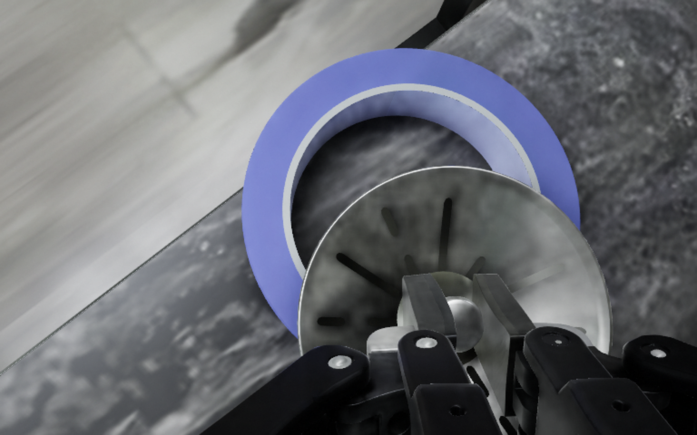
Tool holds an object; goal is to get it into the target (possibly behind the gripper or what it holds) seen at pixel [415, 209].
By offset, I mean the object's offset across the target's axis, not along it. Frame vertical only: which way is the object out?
Toward the bottom
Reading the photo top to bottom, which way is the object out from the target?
Toward the bottom
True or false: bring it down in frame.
False
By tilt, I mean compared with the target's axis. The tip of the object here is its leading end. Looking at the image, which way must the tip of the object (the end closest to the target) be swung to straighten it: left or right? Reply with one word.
left
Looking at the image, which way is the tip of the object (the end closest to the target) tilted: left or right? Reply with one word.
right
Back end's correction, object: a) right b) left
a
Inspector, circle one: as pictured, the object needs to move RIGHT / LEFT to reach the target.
Left
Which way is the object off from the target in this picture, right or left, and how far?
Right, 7.3 mm
